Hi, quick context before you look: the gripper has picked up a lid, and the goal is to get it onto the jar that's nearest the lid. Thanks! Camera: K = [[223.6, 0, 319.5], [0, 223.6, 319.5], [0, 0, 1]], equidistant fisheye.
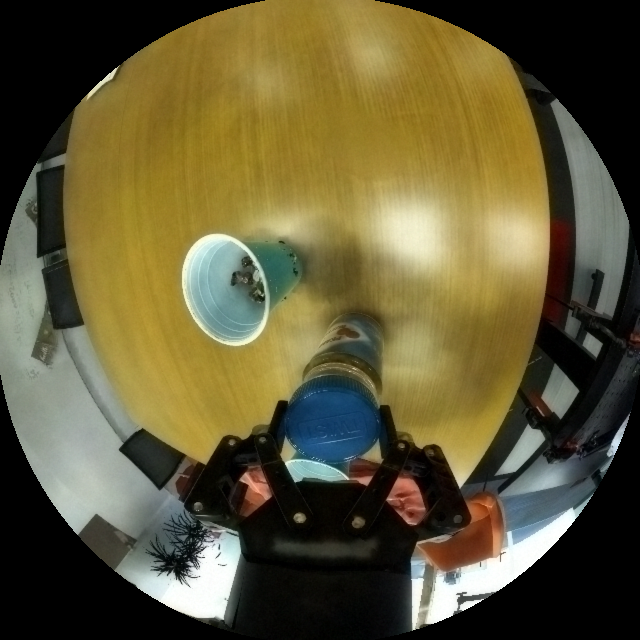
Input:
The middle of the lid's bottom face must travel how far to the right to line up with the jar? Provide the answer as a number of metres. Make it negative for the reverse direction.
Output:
-0.0006

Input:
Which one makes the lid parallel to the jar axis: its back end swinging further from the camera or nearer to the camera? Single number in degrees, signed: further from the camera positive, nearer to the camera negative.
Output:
16

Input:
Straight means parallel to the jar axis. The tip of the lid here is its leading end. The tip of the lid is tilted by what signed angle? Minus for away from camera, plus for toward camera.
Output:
-16°

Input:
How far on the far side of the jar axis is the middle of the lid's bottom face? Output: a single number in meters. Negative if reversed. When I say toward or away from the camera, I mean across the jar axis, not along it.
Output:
0.0005

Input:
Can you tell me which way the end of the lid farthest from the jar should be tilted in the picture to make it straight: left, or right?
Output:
Left

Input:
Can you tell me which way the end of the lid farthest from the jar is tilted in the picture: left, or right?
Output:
Right

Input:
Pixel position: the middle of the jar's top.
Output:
[335, 404]

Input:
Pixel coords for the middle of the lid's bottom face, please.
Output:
[332, 415]

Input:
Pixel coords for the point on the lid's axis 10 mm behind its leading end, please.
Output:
[332, 423]

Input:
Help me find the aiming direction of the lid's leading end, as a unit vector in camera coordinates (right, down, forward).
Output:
[0.08, -0.16, 0.98]

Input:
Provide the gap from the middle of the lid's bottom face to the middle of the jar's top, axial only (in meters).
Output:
0.0123

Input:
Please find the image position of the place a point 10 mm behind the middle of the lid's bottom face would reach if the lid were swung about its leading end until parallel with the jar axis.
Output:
[329, 425]

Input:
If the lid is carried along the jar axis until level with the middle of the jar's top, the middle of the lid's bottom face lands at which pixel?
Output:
[336, 405]

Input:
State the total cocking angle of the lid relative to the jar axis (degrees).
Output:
18
